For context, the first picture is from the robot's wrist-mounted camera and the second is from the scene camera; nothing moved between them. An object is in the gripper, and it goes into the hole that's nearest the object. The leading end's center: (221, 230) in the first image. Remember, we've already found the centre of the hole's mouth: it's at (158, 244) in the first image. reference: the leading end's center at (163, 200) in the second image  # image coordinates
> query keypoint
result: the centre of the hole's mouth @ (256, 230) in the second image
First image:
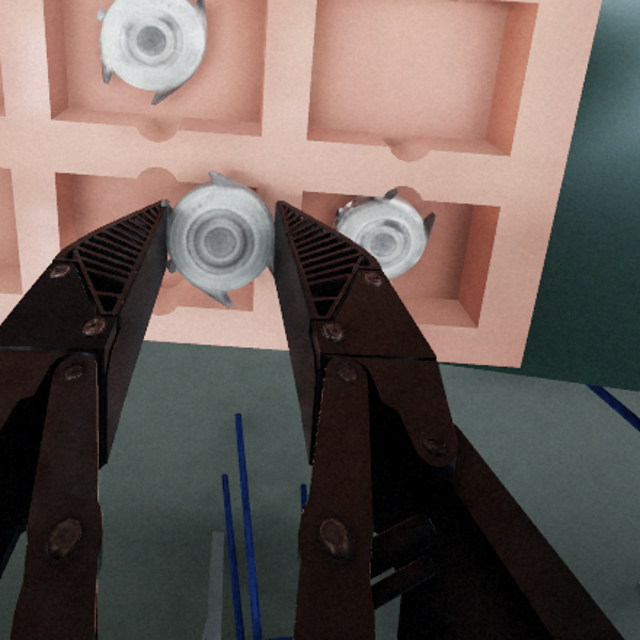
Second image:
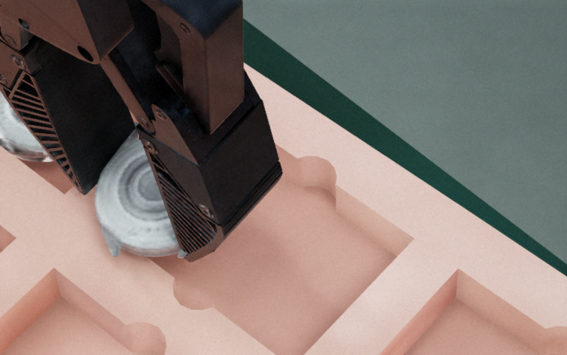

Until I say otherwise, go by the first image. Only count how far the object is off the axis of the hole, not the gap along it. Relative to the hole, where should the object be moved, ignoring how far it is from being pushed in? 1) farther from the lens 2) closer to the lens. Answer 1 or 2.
1
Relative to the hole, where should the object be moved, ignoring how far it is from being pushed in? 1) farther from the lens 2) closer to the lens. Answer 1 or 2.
1
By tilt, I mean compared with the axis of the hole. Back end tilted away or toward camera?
toward
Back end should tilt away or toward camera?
away
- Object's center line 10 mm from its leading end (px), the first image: (220, 242)
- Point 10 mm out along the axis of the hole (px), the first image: (153, 260)
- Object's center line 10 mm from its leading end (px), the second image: (156, 185)
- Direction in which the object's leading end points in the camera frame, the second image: [0.16, 0.50, 0.85]
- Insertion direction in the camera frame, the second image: [0.05, 0.62, 0.78]
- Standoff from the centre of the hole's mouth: 8 mm
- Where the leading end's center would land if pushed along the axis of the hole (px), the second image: (166, 216)
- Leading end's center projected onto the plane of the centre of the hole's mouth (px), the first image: (222, 218)
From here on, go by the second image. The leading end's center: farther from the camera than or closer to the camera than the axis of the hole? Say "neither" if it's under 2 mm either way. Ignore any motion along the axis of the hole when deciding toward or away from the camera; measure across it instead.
Farther
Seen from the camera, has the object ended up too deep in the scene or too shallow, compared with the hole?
Too deep
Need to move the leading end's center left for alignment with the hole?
No
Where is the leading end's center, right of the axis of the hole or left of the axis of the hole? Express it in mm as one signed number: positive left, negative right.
28
